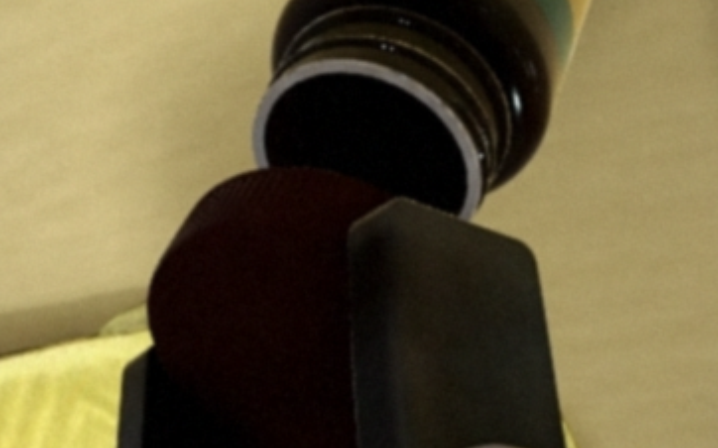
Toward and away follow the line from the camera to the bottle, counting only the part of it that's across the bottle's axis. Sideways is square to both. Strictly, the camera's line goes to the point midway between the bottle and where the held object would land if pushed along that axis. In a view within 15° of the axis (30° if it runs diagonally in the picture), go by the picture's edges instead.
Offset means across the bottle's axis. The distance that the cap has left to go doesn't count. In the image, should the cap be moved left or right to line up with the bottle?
Left

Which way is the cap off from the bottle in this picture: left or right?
right

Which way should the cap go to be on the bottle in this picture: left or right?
left

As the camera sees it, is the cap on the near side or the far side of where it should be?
the near side

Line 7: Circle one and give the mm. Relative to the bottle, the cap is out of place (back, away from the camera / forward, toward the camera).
Forward, toward the camera, 4.4 mm
